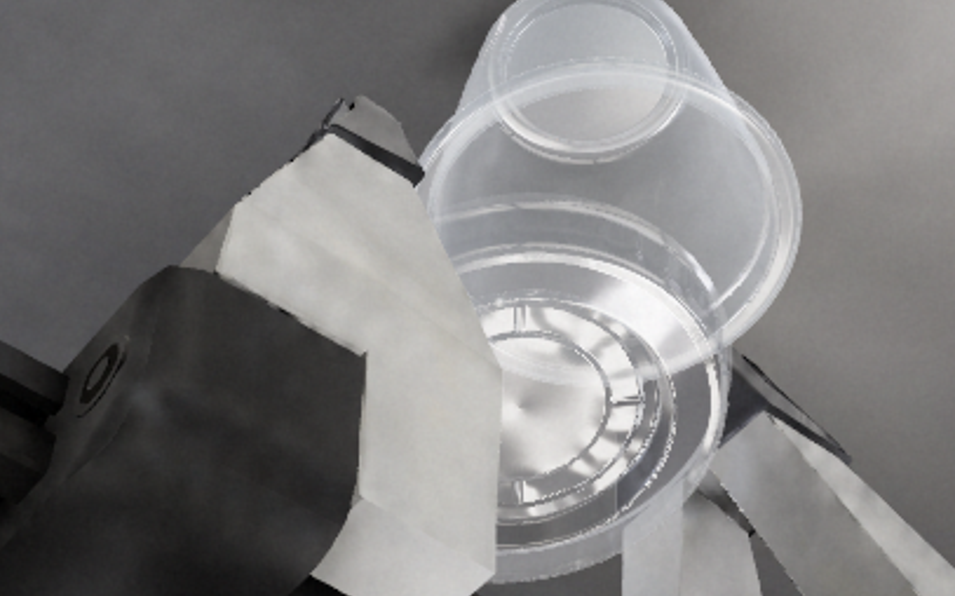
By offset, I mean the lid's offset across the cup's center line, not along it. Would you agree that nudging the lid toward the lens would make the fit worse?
No
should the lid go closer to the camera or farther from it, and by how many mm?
closer to the camera, 11 mm
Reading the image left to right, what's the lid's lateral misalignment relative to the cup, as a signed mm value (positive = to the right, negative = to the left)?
-10 mm
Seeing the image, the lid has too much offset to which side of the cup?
The left
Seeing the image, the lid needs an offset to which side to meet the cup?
The right
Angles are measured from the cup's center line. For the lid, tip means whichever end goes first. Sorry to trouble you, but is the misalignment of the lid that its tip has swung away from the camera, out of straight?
Yes
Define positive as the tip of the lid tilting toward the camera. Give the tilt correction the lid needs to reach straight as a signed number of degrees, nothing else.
3.9
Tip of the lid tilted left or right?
Left
